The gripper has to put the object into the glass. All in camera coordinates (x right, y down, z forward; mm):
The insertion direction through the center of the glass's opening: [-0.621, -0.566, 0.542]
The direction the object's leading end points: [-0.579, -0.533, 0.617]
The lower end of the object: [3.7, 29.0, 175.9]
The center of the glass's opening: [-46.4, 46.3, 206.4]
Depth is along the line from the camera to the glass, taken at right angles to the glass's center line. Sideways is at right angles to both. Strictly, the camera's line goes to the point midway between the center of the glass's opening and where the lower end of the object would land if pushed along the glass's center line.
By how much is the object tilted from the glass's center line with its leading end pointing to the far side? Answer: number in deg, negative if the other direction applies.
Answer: 5
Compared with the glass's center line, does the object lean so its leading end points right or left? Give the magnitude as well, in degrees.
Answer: 2° right
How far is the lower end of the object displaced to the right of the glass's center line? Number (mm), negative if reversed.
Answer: 42.2
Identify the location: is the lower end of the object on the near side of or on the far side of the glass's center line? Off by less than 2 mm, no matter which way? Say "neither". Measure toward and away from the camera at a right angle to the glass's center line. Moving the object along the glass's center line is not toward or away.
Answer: near side
